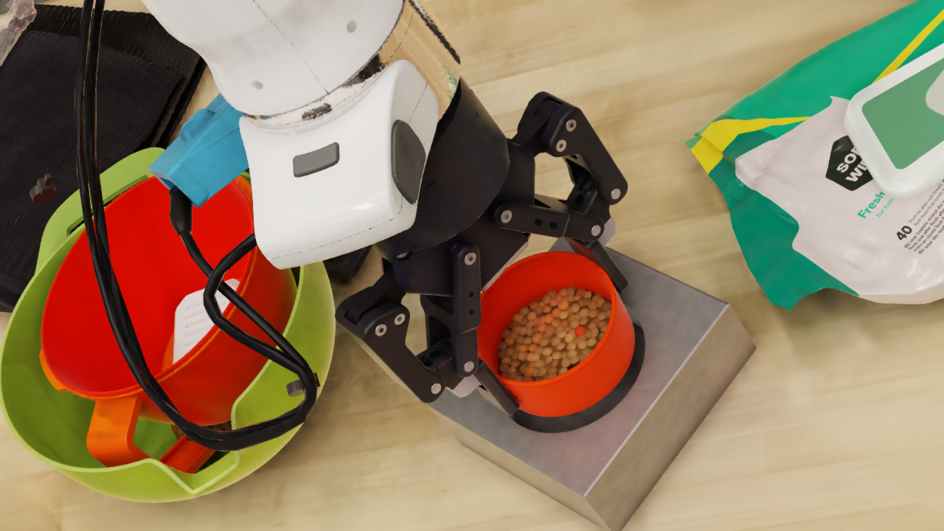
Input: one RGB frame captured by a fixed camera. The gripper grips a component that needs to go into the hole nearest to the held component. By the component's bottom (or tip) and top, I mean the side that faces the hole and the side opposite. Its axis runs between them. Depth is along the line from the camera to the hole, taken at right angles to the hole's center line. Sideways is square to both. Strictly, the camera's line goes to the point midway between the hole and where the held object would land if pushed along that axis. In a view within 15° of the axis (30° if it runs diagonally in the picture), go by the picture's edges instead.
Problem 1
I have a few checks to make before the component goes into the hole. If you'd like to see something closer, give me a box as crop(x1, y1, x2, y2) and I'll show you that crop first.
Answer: crop(450, 190, 710, 450)
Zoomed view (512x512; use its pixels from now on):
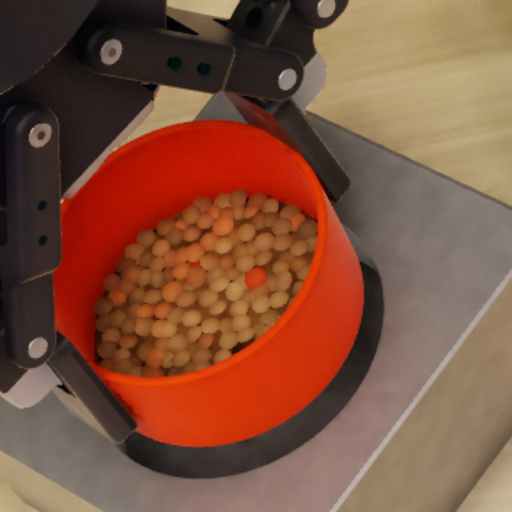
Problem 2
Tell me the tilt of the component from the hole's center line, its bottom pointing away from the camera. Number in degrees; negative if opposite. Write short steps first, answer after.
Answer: If it were straight, the component would be seen about 40° from end-on
It's seen about 37° from end-on
Its top leans 40 - 37 = 3° nearer to the camera, so its bottom points further from the camera
So: 3
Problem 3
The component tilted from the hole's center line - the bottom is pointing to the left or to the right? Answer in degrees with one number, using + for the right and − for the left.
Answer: -2
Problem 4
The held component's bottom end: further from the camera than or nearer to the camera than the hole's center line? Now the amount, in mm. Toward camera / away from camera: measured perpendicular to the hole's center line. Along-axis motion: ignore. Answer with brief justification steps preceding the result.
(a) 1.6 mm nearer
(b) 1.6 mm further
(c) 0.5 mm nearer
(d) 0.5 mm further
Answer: Bottom at x=224, y=318, hole at x=234, y=338
Gap along the axis ≈ 6.2 mm
Pushed straight in, it lands at x=234, y=331
Its miss has a component of 5.0 px further from the camera
Scale that way ≈ 3.14 px/mm
Offset = 5.0 / 3.14 = 1.6 mm
So: b
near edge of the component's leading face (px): x=296, y=416
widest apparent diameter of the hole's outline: 320 px
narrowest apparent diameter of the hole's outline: 245 px
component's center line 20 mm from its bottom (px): x=197, y=277
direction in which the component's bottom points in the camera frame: [0.36, 0.53, 0.76]
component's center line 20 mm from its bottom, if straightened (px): x=193, y=275
